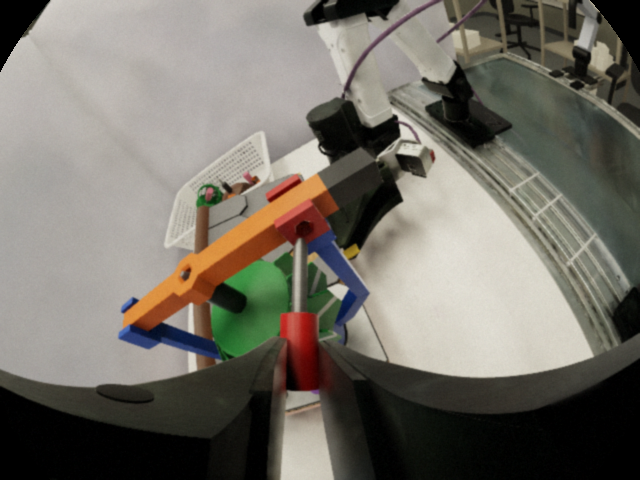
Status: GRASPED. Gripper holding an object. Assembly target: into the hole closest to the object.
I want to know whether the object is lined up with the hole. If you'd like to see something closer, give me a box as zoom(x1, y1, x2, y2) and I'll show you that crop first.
zoom(260, 190, 380, 310)
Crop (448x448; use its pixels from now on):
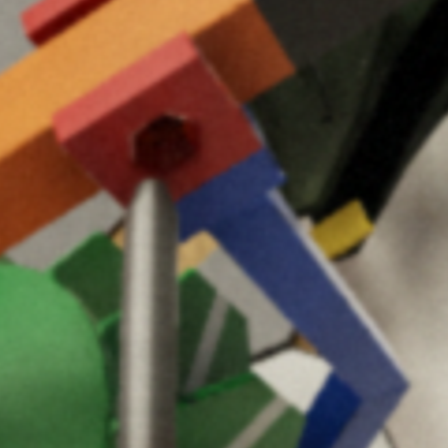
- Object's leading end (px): (152, 184)
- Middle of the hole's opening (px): (165, 145)
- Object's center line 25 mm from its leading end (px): (147, 401)
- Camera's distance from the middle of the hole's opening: 10.6 cm
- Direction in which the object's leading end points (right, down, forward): [-0.01, -0.90, 0.44]
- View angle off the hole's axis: 46.1°
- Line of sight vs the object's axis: 63.7°
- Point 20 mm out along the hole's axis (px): (222, 278)
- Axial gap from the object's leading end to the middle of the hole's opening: 3 mm
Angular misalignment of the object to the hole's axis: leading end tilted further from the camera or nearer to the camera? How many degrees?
Nearer, 13.4°
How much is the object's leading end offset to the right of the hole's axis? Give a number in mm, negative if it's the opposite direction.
-3
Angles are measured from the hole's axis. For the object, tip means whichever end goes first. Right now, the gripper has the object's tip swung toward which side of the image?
Right
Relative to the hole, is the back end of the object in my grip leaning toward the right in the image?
No
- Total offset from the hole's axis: 4 mm
